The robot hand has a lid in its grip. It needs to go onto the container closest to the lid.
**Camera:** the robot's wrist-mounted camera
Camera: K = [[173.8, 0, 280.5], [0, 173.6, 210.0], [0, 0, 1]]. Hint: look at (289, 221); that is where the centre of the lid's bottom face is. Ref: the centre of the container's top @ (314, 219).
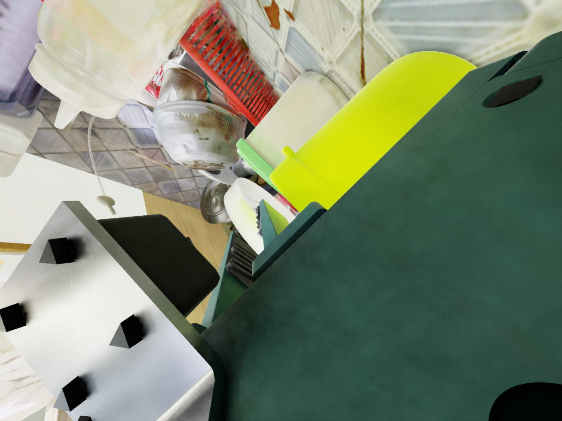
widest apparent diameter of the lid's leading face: 139 px
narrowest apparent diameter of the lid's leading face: 27 px
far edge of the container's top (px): (314, 215)
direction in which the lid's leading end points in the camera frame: [0.69, -0.71, -0.17]
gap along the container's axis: 19.1 mm
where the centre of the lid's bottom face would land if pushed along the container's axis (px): (302, 208)
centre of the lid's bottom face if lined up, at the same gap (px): (300, 232)

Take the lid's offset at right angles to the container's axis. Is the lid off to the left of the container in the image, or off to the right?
It's off to the left.

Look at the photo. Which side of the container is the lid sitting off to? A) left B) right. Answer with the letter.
A

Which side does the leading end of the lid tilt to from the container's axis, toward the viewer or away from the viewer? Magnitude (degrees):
0 deg
